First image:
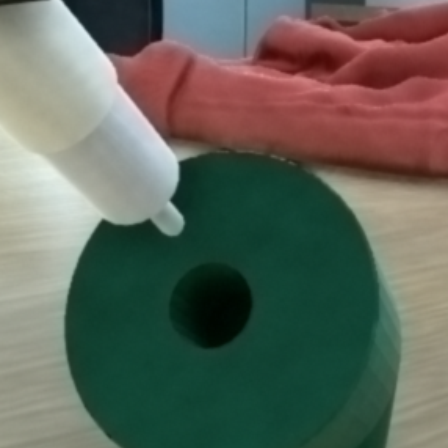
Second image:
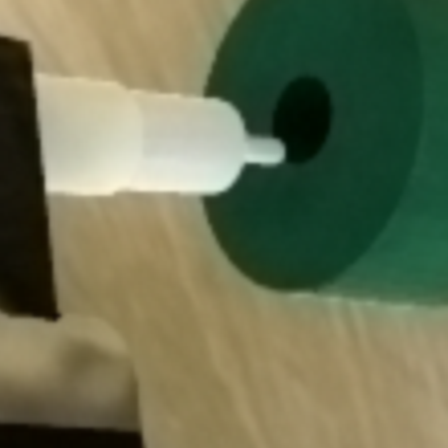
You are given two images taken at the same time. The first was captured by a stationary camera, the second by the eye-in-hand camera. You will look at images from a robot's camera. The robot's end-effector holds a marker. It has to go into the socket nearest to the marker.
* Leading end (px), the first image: (176, 229)
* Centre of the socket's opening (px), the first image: (209, 304)
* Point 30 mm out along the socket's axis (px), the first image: (86, 214)
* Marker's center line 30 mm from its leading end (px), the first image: (31, 67)
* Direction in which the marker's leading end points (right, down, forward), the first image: [0.52, 0.37, 0.77]
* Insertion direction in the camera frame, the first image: [0.51, 0.25, 0.82]
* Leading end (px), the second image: (281, 151)
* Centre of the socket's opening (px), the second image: (301, 119)
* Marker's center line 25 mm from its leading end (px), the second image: (107, 138)
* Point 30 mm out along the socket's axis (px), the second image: (86, 75)
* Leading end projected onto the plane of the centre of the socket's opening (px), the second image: (328, 160)
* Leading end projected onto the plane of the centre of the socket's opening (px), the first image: (199, 249)
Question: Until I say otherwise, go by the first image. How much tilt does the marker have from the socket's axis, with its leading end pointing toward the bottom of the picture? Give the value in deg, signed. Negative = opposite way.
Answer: +8
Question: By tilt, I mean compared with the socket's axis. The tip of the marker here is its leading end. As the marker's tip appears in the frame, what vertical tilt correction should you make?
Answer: Tip tilted up
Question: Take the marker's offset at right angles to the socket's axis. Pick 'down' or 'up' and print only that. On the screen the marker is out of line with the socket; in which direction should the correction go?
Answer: down
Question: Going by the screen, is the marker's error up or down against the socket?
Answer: The error is up on the screen.
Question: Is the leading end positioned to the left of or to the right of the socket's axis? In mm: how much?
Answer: Left, 0.8 mm
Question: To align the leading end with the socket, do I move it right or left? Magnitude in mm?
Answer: Right, 0.8 mm
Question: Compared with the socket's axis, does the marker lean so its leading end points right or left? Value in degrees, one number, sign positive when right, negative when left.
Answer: +1
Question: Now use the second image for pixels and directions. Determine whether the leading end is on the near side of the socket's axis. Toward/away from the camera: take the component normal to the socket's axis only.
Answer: Yes
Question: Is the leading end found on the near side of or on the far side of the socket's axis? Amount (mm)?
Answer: Near side, 5.9 mm
